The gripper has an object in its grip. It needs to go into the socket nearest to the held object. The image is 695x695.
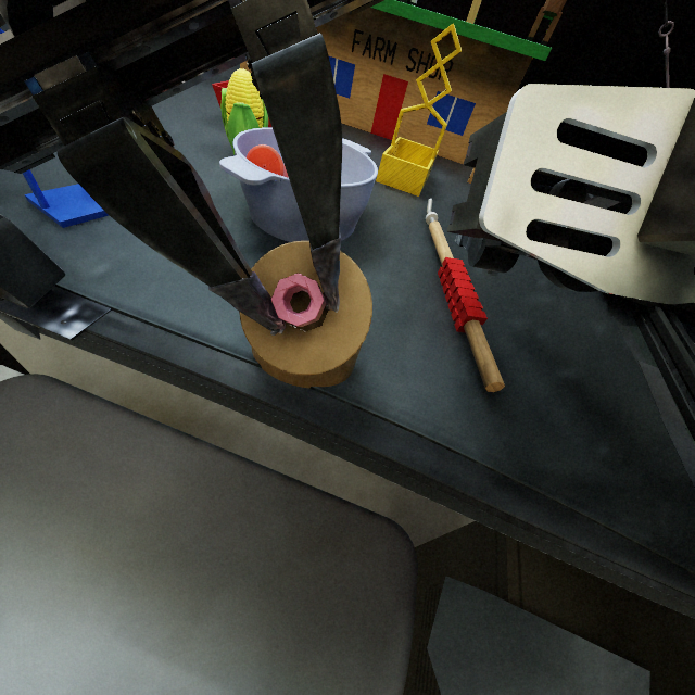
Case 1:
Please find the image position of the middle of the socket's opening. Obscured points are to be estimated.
[305, 308]
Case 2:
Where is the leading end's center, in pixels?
[302, 302]
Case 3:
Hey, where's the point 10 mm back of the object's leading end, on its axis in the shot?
[298, 300]
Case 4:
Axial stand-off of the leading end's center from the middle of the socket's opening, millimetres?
Unclear when looking along the axis: about 0 to 13 mm. A look from the side would settle it.
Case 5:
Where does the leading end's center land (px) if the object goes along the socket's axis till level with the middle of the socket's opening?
[305, 304]
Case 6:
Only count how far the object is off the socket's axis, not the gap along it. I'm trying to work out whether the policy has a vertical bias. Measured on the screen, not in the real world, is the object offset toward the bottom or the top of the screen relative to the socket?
Top
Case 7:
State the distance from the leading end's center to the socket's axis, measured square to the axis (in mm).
1.9
